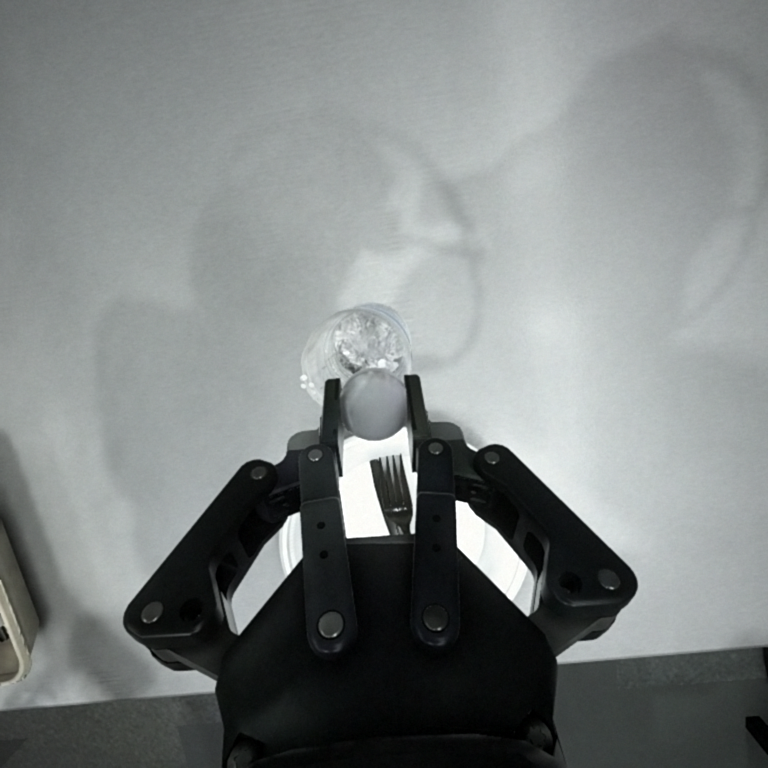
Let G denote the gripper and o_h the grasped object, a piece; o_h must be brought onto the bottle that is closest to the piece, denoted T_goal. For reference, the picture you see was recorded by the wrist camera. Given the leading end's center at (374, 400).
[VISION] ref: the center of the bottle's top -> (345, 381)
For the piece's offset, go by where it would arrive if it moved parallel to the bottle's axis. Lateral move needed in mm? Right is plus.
-13.4 mm

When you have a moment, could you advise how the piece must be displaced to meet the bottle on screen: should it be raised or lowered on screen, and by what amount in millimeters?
Raised, 6.9 mm

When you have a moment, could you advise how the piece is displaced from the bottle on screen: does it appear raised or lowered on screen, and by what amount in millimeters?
Lowered, 6.9 mm

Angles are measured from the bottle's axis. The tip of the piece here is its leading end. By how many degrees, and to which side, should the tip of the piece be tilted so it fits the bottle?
3.6° to the right

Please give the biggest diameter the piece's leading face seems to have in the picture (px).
69 px

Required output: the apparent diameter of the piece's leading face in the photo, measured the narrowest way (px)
66 px

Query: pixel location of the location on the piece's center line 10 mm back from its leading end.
(374, 406)

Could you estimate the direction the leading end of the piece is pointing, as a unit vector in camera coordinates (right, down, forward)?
[-0.02, -0.18, 0.98]

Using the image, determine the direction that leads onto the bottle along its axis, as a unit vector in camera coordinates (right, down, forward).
[0.04, -0.19, 0.98]

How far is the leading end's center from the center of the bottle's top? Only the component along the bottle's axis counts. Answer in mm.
Unclear from nearly end-on: roughly 0 to 11 mm. A side view would help.

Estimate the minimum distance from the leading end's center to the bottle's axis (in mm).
15.0 mm
